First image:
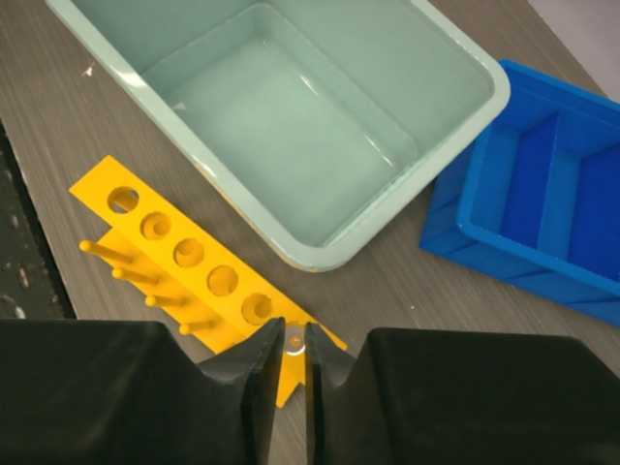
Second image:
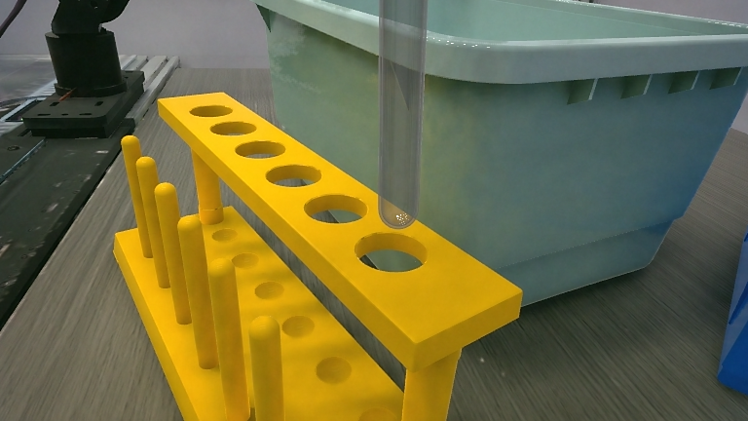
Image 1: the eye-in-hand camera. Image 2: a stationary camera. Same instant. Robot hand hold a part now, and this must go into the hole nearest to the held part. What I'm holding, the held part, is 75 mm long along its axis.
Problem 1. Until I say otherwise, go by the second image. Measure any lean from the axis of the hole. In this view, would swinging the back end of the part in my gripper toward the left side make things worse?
Yes

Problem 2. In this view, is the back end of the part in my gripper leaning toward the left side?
Yes

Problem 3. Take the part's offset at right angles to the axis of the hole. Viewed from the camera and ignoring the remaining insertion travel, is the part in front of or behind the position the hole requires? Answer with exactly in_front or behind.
in_front

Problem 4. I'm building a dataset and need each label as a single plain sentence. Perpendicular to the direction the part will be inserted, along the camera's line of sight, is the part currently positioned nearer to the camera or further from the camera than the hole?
It is positioned nearer to the camera.

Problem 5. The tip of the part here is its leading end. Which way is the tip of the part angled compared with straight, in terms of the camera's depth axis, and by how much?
Toward the camera, 6°

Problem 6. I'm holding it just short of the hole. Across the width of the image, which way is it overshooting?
To the right.
